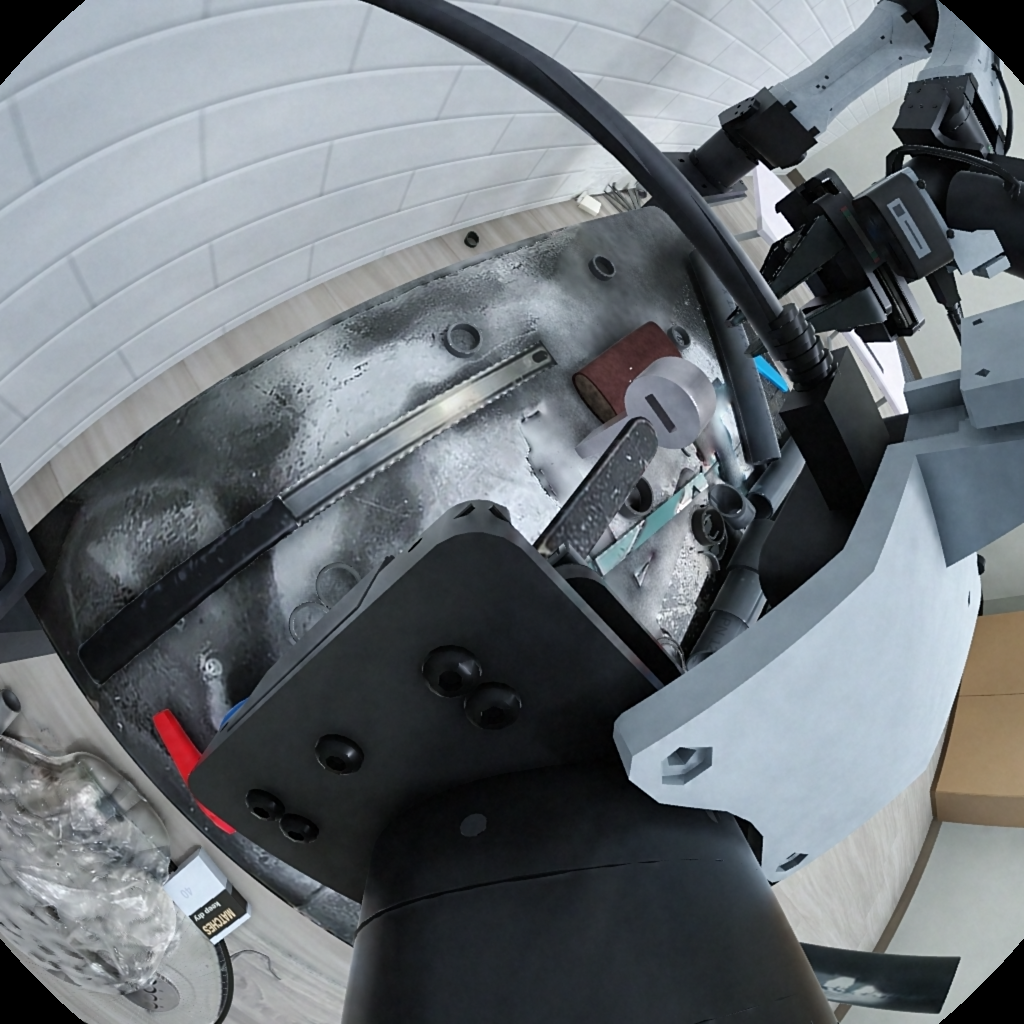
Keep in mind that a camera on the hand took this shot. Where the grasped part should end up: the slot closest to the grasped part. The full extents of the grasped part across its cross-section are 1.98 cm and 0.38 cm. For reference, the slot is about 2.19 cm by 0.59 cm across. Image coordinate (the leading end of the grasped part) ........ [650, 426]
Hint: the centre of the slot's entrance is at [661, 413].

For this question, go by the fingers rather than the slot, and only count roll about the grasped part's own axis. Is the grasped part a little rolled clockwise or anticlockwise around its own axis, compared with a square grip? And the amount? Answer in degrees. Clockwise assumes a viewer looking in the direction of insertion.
8.2° clockwise

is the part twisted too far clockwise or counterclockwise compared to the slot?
clockwise

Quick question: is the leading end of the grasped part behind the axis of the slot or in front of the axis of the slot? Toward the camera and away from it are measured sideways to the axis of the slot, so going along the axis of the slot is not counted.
in front

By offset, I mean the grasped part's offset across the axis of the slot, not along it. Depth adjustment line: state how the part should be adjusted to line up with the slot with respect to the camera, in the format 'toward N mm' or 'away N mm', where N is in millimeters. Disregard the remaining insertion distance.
away 4 mm

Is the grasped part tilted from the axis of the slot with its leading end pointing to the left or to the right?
left

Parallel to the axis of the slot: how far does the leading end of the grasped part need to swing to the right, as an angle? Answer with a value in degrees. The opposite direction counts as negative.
+5.0

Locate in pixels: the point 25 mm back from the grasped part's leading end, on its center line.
[626, 459]

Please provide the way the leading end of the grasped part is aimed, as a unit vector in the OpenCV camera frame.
[0.58, -0.68, 0.46]

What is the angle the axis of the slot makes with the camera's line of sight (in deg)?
41.8

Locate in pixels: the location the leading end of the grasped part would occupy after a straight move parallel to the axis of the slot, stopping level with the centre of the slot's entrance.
[665, 409]
